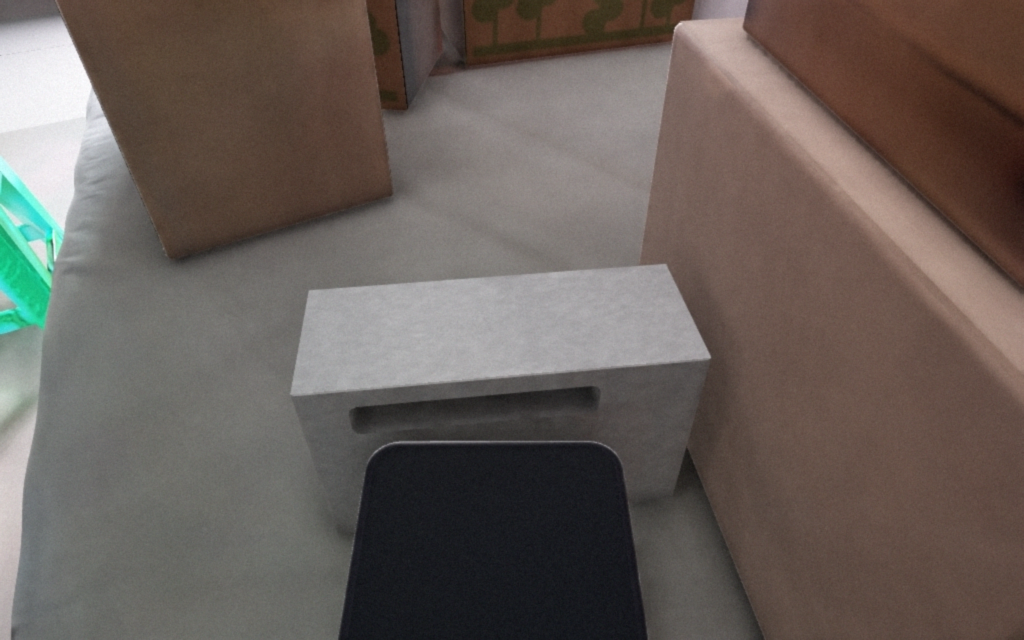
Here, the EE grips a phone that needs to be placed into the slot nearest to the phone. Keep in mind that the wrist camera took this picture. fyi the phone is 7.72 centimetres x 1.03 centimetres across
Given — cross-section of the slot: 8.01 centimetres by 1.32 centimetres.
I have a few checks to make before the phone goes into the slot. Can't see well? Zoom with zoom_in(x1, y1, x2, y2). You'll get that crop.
zoom_in(260, 80, 820, 640)
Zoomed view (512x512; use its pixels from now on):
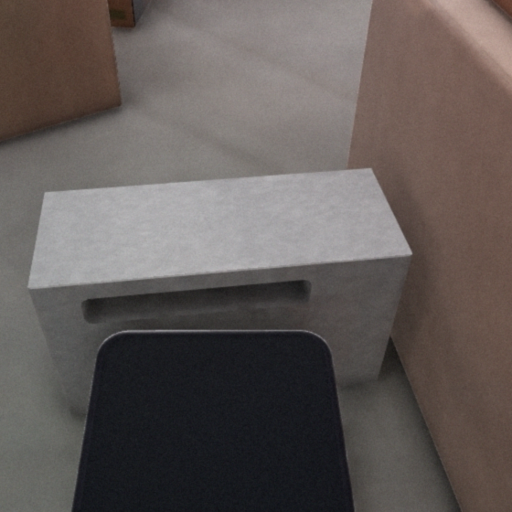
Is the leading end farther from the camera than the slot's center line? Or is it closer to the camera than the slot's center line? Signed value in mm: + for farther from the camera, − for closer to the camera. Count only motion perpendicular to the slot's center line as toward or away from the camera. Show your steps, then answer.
Leading end at (214, 335), slot at (198, 301)
Gap along the axis ≈ 12.3 mm
Pushed straight in, it lands at (211, 308)
Its miss has a component of 7.8 px farther from the camera
Scale that way ≈ 1.85 px/mm
Offset = 7.8 / 1.85 = 4.2 mm
So: 4.2
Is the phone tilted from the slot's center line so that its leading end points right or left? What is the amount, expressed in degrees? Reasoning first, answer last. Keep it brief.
Leading end at (214, 335)
50 mm back along its center line: (213, 487)
If it were straight, that would be at (232, 480)
The difference has a component of 19.1 px left
At about 3.57 px/mm, that's 19.1 / 3.57 = 5.4 mm
Its rear end leans asin(5.4 / 50) = 6° that way, so its leading end points right
So: Right, 6 degrees
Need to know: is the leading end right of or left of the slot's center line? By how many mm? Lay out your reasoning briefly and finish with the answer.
Leading end at (214, 335), slot at (198, 301)
Gap along the axis ≈ 12.3 mm
Pushed straight in, it lands at (211, 308)
Its miss has a component of 12.4 px right
Scale that way ≈ 2.84 px/mm
Offset = 12.4 / 2.84 = 4.4 mm
So: Right, 4.4 mm
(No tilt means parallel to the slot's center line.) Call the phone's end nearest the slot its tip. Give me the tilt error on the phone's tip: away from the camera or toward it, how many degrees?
Toward the camera, 4°
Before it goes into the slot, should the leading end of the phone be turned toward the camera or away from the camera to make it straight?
away
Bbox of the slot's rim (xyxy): [79, 278, 312, 324]
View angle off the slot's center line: 49 degrees
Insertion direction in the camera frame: [-0.12, -0.66, 0.74]
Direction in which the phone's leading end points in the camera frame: [-0.01, -0.72, 0.69]
